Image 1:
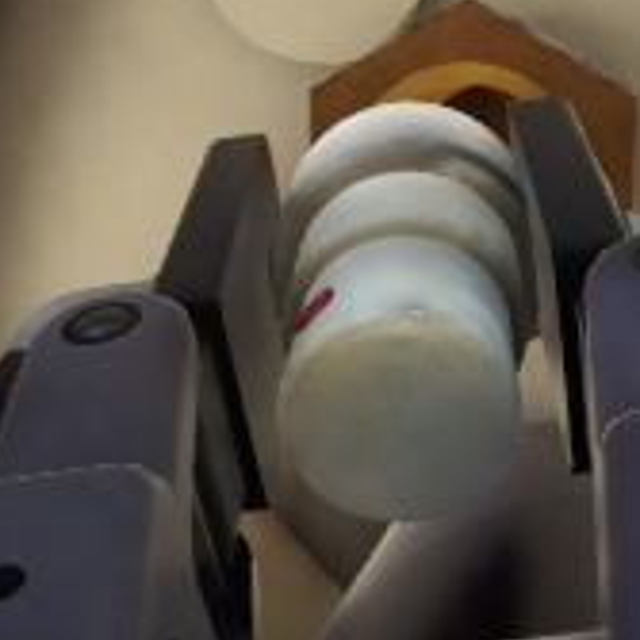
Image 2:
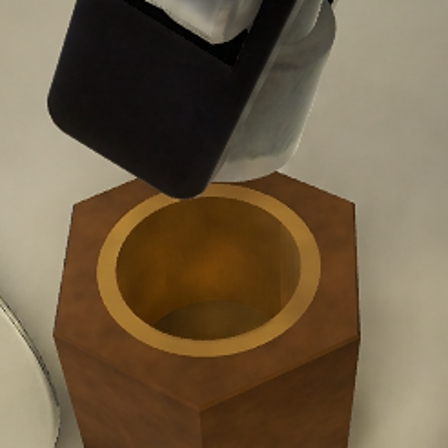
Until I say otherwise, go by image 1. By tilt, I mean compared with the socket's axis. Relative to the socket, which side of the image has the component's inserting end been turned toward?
Left
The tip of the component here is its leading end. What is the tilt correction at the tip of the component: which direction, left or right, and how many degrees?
Right, 14°
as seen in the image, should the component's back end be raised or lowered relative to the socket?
it should be raised.
